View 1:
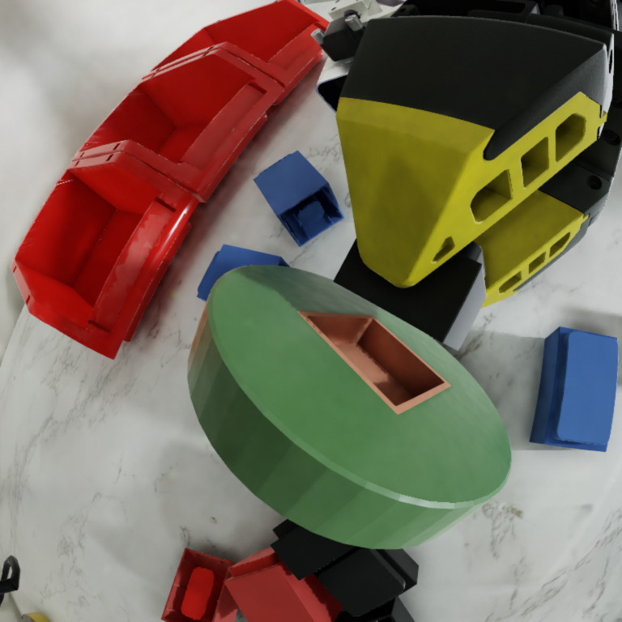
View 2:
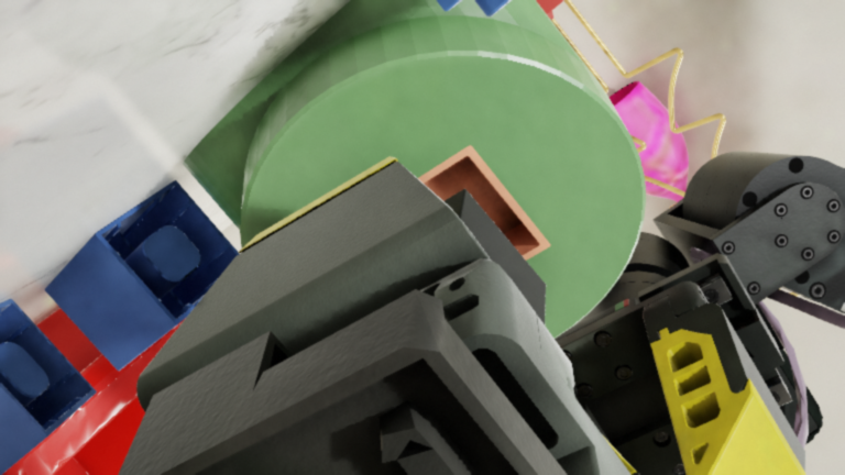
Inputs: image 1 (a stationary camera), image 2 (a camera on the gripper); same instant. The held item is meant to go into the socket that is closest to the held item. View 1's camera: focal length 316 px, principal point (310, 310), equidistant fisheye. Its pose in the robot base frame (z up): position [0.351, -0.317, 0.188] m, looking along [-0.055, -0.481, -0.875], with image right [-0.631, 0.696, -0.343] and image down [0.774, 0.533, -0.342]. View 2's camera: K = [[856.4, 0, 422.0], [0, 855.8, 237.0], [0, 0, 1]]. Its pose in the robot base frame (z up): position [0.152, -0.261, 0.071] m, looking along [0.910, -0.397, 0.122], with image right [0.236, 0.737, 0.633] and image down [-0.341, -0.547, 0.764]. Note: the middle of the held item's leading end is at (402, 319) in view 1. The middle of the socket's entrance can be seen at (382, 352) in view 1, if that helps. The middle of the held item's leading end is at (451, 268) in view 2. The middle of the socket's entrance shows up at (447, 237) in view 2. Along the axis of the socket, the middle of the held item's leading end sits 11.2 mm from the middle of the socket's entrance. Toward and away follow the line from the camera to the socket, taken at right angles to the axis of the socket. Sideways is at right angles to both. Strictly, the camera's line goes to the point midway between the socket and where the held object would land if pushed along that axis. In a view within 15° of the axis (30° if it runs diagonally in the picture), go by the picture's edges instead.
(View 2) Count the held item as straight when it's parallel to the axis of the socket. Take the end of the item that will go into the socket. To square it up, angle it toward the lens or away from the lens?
Toward the lens
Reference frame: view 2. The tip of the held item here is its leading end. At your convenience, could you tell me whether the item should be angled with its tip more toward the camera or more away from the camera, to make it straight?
Toward
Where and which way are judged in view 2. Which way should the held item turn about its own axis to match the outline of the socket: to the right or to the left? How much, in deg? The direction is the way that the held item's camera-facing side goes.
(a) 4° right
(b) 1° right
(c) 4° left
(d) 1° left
a
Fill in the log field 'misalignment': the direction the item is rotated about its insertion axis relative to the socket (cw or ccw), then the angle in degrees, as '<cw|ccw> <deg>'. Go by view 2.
ccw 4
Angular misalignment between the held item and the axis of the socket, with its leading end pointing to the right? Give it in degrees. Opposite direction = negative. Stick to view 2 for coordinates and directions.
13
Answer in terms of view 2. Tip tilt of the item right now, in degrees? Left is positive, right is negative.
-13°
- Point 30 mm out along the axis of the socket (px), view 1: (440, 261)
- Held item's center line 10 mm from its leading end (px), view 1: (419, 287)
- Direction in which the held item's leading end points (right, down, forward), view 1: [-0.47, 0.88, 0.12]
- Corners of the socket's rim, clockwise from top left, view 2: (349, 230), (467, 155), (540, 244), (428, 309)
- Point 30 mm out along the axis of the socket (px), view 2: (465, 324)
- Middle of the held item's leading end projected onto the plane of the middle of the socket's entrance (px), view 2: (445, 238)
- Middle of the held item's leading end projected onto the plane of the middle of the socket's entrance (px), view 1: (381, 351)
